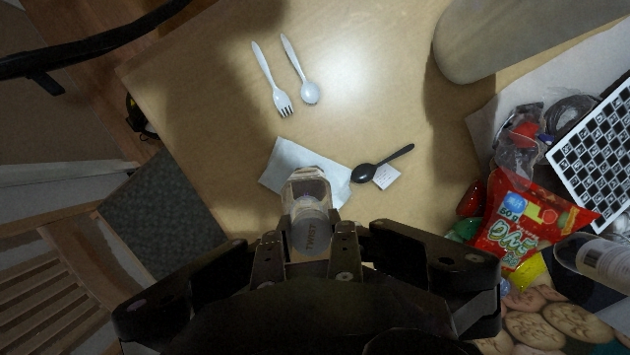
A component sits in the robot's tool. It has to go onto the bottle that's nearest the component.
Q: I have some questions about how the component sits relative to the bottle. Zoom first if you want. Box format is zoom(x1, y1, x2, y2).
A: zoom(260, 170, 360, 270)
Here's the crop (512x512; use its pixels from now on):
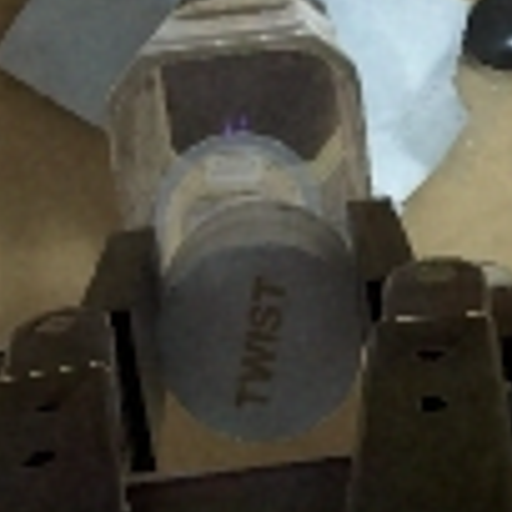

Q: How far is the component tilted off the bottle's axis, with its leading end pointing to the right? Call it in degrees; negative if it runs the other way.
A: 0

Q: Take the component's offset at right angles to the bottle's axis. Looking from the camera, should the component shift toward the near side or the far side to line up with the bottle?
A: Near side

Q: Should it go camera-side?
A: Yes.
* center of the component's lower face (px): x=263, y=297
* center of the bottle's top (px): x=234, y=249
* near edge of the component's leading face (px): x=267, y=199
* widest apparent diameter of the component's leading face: 199 px
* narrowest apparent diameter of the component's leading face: 192 px
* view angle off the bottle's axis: 19°
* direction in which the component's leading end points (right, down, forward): [-0.01, -0.07, 1.00]

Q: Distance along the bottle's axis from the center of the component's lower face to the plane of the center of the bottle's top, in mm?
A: Hard to tell at this size: roughly 8 to 27 mm. A closer look would help.
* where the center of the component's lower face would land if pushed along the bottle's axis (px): x=263, y=260
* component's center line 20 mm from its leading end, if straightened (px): x=263, y=351
